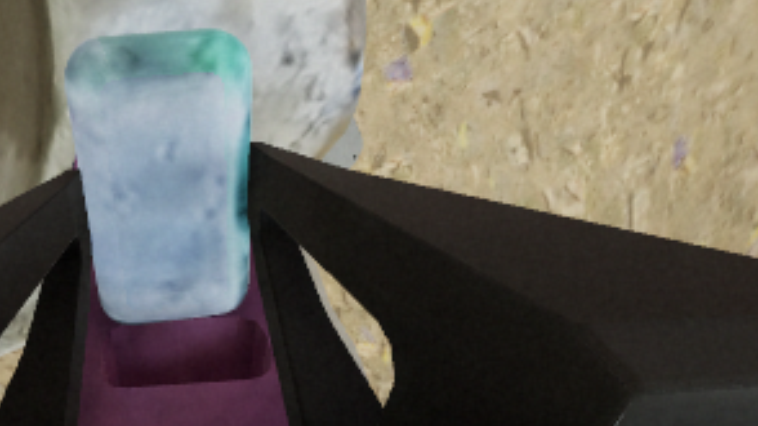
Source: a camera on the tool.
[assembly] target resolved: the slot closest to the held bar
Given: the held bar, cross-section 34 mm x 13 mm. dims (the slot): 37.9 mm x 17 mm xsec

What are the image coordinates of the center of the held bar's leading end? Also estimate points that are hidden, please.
[176, 309]

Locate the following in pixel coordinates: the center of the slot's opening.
[185, 349]

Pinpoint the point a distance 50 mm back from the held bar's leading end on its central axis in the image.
[160, 99]

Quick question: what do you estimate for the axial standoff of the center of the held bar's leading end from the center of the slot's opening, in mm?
2.2 mm

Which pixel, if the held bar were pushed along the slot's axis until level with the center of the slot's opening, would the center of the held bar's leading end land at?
[176, 315]

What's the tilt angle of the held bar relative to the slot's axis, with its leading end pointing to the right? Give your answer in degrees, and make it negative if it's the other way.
1

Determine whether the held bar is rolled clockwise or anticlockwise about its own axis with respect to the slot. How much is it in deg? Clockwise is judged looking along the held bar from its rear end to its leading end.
Anticlockwise, 5 degrees

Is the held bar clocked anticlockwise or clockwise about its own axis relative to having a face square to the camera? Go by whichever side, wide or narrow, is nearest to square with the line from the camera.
Anticlockwise

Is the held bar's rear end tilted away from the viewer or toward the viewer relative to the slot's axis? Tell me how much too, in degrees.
Away, 12 degrees

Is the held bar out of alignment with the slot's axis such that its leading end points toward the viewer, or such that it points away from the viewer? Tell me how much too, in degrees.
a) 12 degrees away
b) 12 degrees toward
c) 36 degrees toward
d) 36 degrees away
b

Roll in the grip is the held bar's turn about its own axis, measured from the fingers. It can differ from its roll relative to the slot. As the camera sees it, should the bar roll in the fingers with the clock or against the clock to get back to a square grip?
with the clock

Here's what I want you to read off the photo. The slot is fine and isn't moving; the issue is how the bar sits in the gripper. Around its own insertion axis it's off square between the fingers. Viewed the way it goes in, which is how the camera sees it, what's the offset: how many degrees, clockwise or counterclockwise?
5 degrees counterclockwise

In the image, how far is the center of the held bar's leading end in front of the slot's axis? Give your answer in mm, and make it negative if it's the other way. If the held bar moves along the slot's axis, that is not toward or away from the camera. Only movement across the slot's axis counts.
-9.6

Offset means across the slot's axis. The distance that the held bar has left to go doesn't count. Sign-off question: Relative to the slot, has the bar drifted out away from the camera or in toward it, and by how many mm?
Out away from the camera, 9.6 mm

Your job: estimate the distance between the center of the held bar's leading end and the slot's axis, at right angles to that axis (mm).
9.8 mm
